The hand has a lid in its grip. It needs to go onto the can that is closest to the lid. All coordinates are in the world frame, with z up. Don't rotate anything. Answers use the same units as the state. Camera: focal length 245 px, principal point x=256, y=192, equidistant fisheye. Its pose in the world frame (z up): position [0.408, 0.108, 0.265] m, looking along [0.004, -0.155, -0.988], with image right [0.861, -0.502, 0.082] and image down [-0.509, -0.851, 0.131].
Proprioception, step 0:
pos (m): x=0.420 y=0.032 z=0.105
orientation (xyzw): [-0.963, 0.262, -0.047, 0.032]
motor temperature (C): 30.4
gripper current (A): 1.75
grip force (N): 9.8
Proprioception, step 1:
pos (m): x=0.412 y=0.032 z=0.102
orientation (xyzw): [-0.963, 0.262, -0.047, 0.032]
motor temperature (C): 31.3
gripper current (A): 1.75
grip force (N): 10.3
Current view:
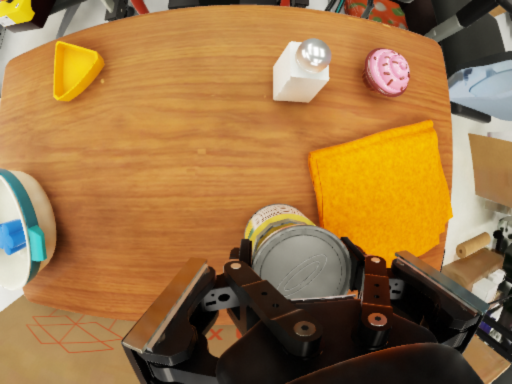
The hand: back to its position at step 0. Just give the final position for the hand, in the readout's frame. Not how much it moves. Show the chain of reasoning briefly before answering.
Now at x=0.412 y=0.032 z=0.102
Move by x=0.008 y=0.000 z=0.003
x: 0.412 + 0.008 = 0.420
y: 0.032 + 0.000 = 0.032
z: 0.102 + 0.003 = 0.105
Answer: x=0.420 y=0.032 z=0.105

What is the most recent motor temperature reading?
31.3 C

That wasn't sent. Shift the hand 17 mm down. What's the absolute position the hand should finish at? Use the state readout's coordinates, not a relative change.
x=0.412 y=0.032 z=0.085

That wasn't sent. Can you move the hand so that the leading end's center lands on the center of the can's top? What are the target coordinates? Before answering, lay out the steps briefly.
Now at x=0.412 y=0.032 z=0.102
Move by x=-0.001 y=-0.001 z=-0.030
x: 0.412 - 0.001 = 0.411
y: 0.032 - 0.001 = 0.031
z: 0.102 - 0.030 = 0.072
Answer: x=0.411 y=0.031 z=0.072
